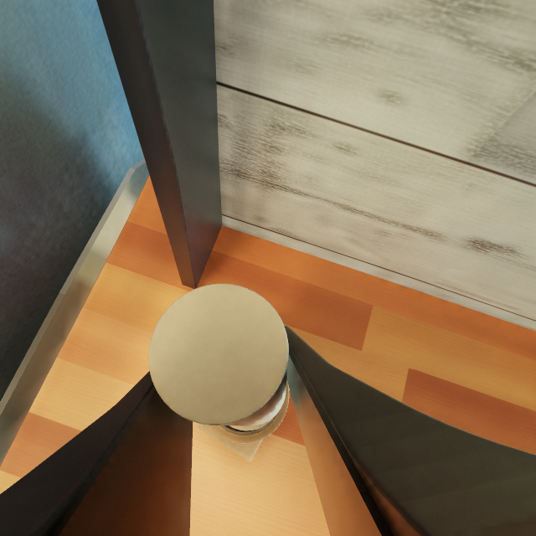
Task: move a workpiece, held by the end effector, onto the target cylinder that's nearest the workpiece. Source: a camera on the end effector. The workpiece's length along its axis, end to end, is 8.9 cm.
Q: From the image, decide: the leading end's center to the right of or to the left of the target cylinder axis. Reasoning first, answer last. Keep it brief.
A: Leading end at (251, 388), target cylinder at (247, 393)
Gap along the axis ≈ 3.5 mm
Pushed straight on, it lands at (250, 388)
Its miss has a component of 3.5 px to the right
Scale that way ≈ 2.38 px/mm
Offset = 3.5 / 2.38 = 1.5 mm
Final answer: right
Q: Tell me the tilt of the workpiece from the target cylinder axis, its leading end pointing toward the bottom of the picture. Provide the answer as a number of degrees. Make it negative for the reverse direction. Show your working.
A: Leading end at (251, 388)
50 mm back along its center line: (238, 373)
If it were straight, that would be at (258, 384)
The difference has a component of 10.5 px toward the top of the picture
At about 3.52 px/mm, that's 10.5 / 3.52 = 3.0 mm
Its rear end leans asin(3.0 / 50) = 3° that way, so its leading end points toward the bottom of the picture
Final answer: 3
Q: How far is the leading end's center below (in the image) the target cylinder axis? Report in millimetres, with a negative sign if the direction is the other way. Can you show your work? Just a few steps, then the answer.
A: Leading end at (251, 388), target cylinder at (247, 393)
Gap along the axis ≈ 3.5 mm
Pushed straight on, it lands at (250, 388)
Its miss has a component of 4.9 px toward the top of the picture
Scale that way ≈ 2.49 px/mm
Offset = 4.9 / 2.49 = 2.0 mm
Final answer: -2.0
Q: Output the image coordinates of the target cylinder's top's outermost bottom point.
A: (246, 431)
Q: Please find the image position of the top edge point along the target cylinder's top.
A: (247, 358)
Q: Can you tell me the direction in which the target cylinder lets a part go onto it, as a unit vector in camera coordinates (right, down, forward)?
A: [-0.08, 0.32, 0.95]
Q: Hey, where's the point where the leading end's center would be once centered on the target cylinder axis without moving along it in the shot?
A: (247, 393)
